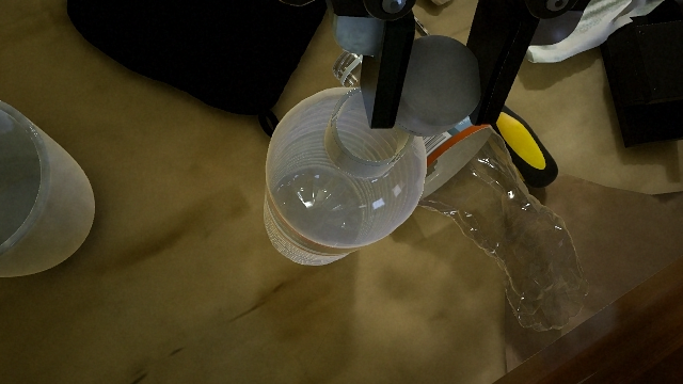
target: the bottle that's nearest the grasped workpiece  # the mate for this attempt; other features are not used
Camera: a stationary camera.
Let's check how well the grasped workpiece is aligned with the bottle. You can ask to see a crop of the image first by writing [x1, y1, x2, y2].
[320, 0, 590, 270]
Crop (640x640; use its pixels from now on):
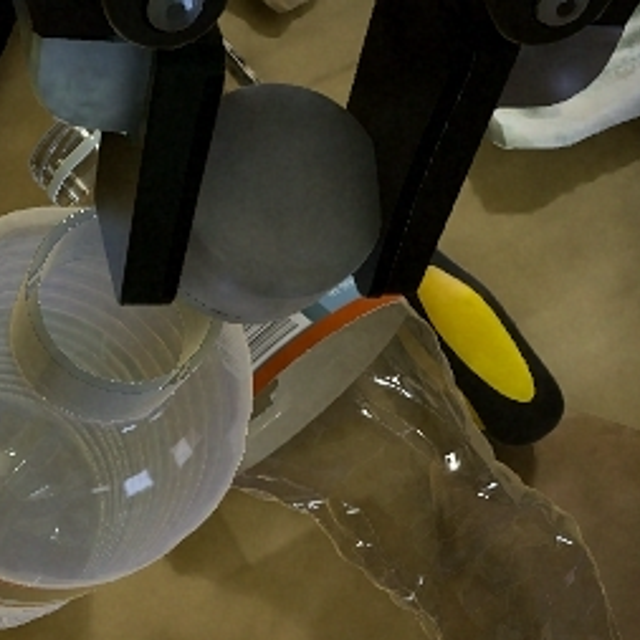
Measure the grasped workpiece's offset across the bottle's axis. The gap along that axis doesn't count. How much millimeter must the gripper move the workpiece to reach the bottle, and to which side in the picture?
14.6 mm to the left
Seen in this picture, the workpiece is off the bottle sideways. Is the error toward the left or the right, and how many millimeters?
Toward the right, 14.6 mm
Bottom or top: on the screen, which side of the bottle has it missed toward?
top
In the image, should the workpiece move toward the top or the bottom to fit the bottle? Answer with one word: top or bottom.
bottom
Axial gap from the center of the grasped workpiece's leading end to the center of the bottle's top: 3.5 mm
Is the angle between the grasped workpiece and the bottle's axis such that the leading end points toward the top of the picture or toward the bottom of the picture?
Up
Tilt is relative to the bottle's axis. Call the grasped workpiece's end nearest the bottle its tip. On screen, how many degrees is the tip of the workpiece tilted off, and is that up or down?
5°, up
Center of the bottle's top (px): (128, 295)
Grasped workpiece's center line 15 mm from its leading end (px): (281, 187)
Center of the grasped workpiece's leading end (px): (245, 224)
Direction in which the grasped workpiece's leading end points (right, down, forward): [-0.12, 0.10, 0.99]
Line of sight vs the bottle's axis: 22°
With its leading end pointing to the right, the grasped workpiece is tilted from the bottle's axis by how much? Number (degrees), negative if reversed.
1
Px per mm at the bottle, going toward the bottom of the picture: 7.5
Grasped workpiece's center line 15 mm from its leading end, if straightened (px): (284, 176)
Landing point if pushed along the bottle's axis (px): (237, 235)
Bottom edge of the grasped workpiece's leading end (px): (245, 327)
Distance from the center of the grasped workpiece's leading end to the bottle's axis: 17.2 mm
